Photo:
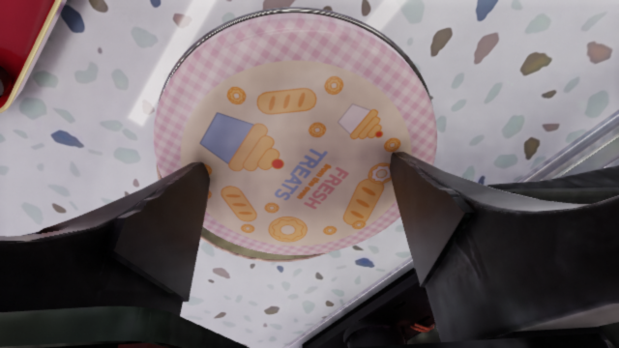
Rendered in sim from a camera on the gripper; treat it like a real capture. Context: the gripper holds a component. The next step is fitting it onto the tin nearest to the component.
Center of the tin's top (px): (275, 184)
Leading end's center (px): (297, 153)
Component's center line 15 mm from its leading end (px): (297, 171)
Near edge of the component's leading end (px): (309, 6)
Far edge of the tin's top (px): (272, 263)
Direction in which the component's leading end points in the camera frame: [-0.03, -0.62, 0.78]
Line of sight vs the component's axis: 34.8 degrees
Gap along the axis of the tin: 7.7 mm
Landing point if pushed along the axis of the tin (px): (297, 146)

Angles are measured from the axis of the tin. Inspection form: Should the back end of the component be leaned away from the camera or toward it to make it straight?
The back end should be leaned 4.5° toward the camera.

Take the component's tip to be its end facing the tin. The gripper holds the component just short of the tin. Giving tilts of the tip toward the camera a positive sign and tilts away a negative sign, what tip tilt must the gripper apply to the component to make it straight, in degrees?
-4.5°

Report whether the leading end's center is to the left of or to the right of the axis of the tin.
Right

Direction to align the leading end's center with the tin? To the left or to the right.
Left

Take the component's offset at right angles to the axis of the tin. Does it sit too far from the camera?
No.

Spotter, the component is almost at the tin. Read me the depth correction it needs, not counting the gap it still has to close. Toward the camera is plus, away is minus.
-25.8 mm

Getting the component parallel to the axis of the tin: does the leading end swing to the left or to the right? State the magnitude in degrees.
Right, 0.5 degrees
